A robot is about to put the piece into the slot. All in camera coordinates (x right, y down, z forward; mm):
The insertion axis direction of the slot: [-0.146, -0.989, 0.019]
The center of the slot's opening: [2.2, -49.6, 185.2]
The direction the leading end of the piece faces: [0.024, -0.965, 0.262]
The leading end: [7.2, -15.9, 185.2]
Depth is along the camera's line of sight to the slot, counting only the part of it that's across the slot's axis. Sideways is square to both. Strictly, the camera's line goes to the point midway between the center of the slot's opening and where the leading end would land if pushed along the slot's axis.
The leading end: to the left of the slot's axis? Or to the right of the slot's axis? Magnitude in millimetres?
0.0 mm
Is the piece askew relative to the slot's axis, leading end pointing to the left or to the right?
Right
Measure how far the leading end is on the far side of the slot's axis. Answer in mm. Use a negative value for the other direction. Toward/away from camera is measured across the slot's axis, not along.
0.6
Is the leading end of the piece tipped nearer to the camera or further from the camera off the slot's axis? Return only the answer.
Further
